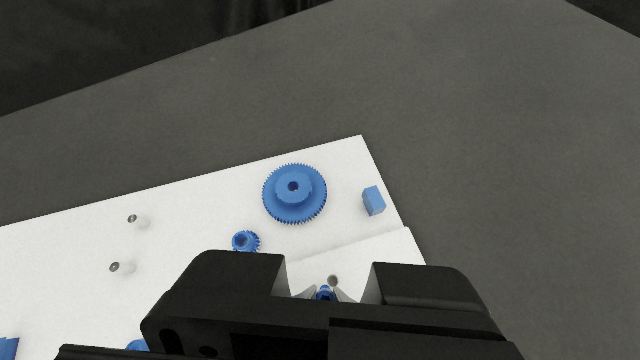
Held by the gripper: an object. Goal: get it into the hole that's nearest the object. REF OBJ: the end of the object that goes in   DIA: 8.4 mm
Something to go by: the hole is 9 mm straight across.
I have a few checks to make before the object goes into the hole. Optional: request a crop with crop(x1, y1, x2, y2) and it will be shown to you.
crop(280, 240, 380, 340)
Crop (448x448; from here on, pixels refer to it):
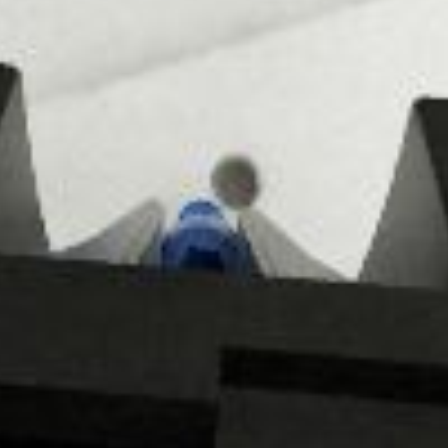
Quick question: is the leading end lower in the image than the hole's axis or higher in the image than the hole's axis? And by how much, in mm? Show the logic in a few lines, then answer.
Leading end at (201, 224), hole at (237, 181)
Gap along the axis ≈ 4.7 mm
Pushed straight in, it lands at (201, 224)
Its miss has a component of 43.5 px toward the bottom of the picture
Scale that way ≈ 6.35 px/mm
Offset = 43.5 / 6.35 = 6.9 mm
So: 6.9 mm lower
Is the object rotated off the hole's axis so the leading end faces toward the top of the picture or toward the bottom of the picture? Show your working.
Leading end at (201, 224)
20 mm back along its center line: (198, 255)
If it were straight, that would be at (201, 223)
The difference has a component of 32.1 px toward the bottom of the picture
At about 7.47 px/mm, that's 32.1 / 7.47 = 4.3 mm
Its top leans asin(4.3 / 20) = 12° that way, so its leading end points toward the top of the picture
So: up
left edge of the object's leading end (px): (176, 224)
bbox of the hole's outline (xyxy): [211, 153, 262, 209]
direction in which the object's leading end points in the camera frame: [0.04, 0.24, 0.97]
